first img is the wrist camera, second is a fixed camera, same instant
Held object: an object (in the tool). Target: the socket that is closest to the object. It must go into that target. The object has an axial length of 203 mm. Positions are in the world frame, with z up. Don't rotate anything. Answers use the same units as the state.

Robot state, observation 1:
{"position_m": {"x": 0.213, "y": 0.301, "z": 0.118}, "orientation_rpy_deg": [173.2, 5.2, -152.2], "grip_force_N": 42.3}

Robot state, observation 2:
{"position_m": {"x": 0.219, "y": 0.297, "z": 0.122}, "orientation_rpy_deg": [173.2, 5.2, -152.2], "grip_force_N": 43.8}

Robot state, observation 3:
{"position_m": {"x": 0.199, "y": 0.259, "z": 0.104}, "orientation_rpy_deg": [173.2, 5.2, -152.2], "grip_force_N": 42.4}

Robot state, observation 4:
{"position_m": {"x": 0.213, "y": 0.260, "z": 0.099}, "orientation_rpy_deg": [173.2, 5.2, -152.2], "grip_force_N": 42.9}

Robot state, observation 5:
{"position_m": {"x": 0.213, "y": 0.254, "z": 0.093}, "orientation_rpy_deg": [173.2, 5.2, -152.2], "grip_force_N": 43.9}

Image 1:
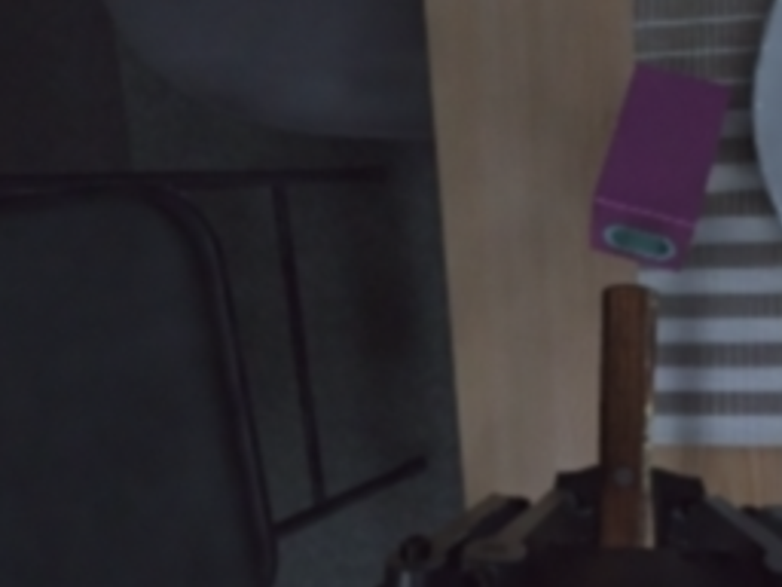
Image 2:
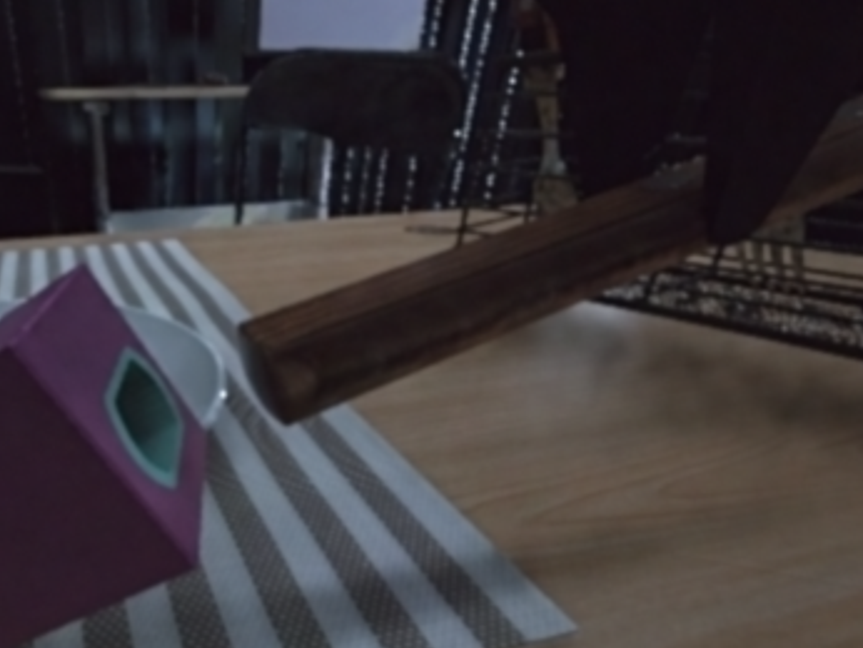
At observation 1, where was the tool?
{"x": 0.213, "y": 0.301, "z": 0.118}
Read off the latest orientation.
[173.2, 5.2, -152.2]
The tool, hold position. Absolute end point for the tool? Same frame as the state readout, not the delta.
{"x": 0.213, "y": 0.254, "z": 0.093}
